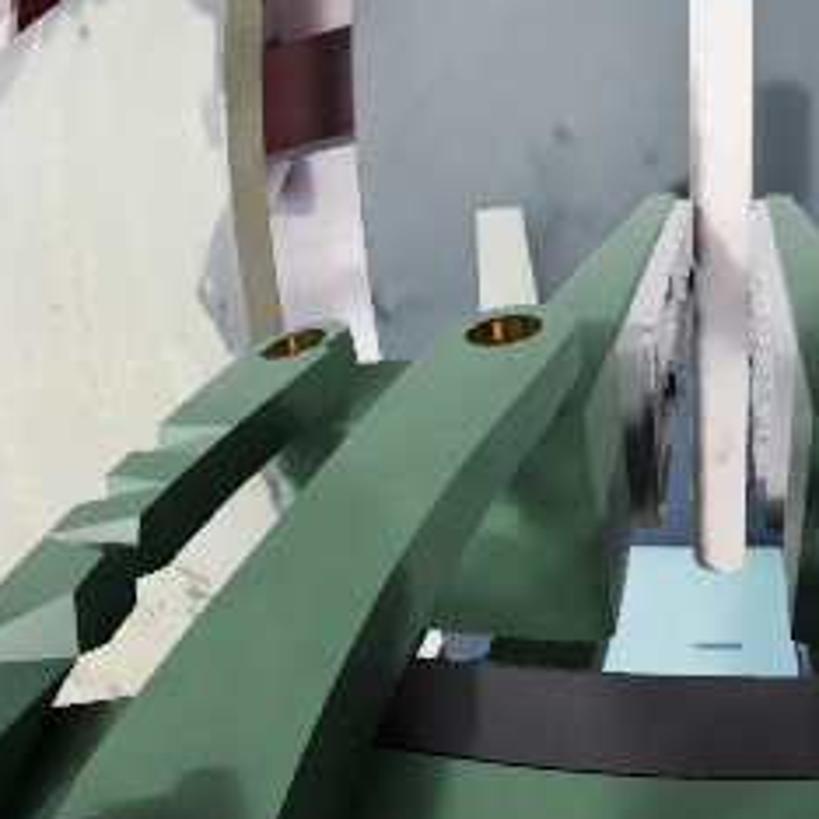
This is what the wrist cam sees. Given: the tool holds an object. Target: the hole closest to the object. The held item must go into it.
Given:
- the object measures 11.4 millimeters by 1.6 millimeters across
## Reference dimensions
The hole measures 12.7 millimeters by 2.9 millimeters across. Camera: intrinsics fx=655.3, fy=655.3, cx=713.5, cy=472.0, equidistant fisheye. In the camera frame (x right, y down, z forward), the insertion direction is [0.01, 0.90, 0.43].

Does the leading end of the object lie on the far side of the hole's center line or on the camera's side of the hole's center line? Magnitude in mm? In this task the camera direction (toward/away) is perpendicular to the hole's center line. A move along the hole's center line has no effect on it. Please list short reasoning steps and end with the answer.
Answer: Leading end at (718,571), hole at (716,645)
Gap along the axis ≈ 25.2 mm
Pushed straight in, it lands at (718,654)
Its miss has a component of 8.7 px towards the camera
Scale that way ≈ 2.56 px/mm
Offset = 8.7 / 2.56 = 3.4 mm
Answer: 3.4 mm to the camera's side
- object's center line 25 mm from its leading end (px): (719,472)
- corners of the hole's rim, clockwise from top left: (691,642), (741,642), (741,649), (691,649)
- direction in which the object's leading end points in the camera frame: [0.00, 0.90, 0.43]
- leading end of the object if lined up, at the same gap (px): (715,563)
